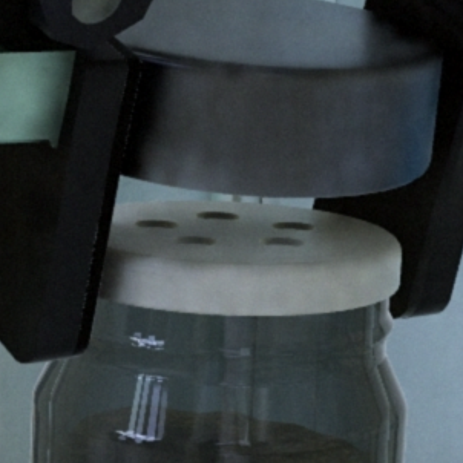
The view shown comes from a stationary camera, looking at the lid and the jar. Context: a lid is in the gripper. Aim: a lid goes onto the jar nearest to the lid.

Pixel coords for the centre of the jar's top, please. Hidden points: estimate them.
(228, 229)
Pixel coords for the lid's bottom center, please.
(237, 146)
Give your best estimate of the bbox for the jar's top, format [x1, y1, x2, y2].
[55, 197, 401, 265]
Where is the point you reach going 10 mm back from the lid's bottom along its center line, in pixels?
(245, 59)
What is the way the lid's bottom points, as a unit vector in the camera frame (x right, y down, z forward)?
[-0.11, 0.96, 0.27]
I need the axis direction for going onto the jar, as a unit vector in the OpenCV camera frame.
[-0.05, 0.98, 0.18]
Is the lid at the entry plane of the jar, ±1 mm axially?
No
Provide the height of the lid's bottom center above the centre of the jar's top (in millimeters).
9.5
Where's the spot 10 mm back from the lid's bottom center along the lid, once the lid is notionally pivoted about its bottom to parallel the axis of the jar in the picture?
(240, 57)
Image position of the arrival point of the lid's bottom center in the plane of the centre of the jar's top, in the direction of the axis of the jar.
(233, 229)
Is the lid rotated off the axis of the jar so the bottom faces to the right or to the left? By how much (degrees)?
3° left
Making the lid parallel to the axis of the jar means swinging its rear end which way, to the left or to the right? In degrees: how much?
3° left
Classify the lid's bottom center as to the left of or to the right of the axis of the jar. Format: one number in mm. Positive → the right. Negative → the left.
0.5
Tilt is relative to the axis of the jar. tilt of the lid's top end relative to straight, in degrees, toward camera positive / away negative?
+5°
